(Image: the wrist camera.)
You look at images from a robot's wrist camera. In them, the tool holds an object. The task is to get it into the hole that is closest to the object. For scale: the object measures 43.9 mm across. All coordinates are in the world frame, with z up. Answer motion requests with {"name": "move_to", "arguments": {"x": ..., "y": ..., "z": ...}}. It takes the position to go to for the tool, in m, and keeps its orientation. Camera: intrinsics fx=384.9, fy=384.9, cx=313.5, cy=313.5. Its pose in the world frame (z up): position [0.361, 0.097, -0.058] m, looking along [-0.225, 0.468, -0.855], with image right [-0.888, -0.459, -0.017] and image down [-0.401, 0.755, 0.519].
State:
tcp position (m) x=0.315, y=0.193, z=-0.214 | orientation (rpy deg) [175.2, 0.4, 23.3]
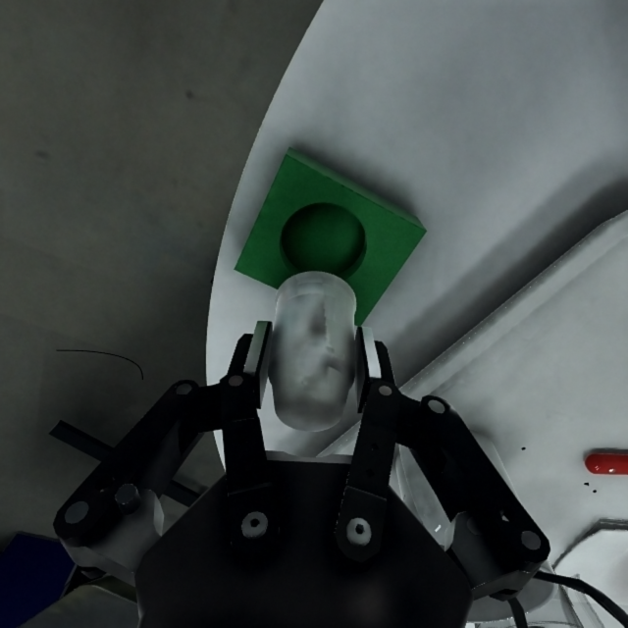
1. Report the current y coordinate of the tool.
0.193 m

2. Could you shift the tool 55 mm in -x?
{"name": "move_to", "arguments": {"x": 0.260, "y": 0.193, "z": -0.214}}

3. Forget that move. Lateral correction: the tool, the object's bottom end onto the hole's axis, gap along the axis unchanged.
{"name": "move_to", "arguments": {"x": 0.325, "y": 0.166, "z": -0.214}}
